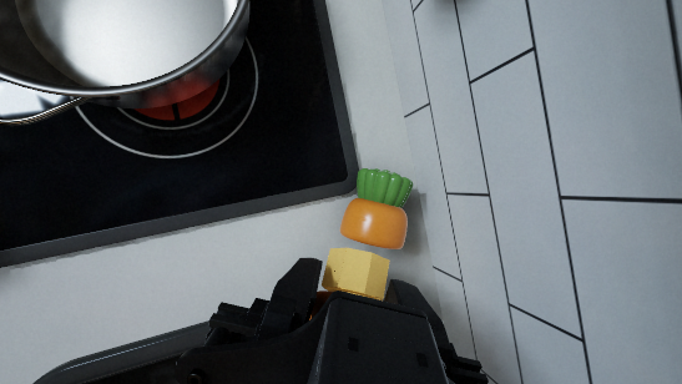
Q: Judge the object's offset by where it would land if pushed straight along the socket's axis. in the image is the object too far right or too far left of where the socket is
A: too far left
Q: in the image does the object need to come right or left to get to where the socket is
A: right
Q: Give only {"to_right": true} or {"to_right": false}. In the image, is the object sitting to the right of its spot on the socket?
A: {"to_right": false}
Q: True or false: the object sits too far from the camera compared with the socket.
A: False
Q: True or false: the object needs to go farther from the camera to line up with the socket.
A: True
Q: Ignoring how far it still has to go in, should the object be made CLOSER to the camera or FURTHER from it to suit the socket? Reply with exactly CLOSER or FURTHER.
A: FURTHER
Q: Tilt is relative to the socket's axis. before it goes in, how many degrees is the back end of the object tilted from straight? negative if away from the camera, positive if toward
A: +21°
